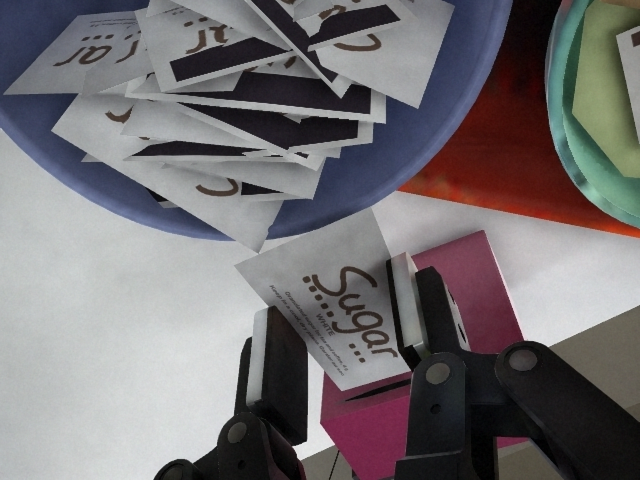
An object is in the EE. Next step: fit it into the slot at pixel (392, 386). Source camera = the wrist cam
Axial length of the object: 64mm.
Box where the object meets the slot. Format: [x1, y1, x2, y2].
[200, 160, 510, 470]
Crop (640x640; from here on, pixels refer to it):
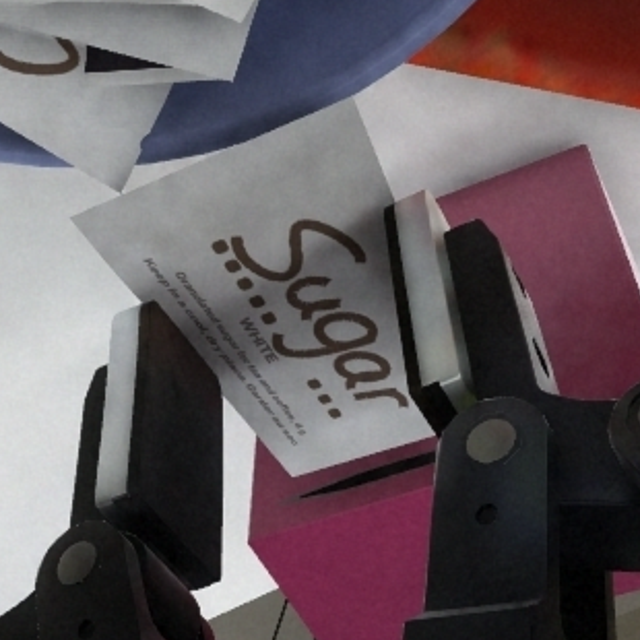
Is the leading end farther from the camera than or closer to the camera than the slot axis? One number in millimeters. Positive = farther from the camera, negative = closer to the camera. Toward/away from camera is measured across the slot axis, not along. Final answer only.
-6.8
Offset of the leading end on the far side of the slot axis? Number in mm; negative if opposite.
-6.8
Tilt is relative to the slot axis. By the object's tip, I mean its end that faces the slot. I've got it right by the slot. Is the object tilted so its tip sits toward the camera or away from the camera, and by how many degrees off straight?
Tip away from the camera, 5°
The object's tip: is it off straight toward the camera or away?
Away, by 5°.
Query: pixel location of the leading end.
(386, 449)
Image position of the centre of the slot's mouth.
(397, 467)
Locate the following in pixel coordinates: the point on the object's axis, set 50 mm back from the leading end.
(252, 232)
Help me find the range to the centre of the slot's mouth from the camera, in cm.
20.8 cm
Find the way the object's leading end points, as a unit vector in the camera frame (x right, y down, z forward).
[0.44, 0.73, 0.53]
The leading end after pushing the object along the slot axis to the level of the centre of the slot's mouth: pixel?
(412, 492)
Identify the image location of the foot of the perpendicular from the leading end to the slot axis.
(372, 424)
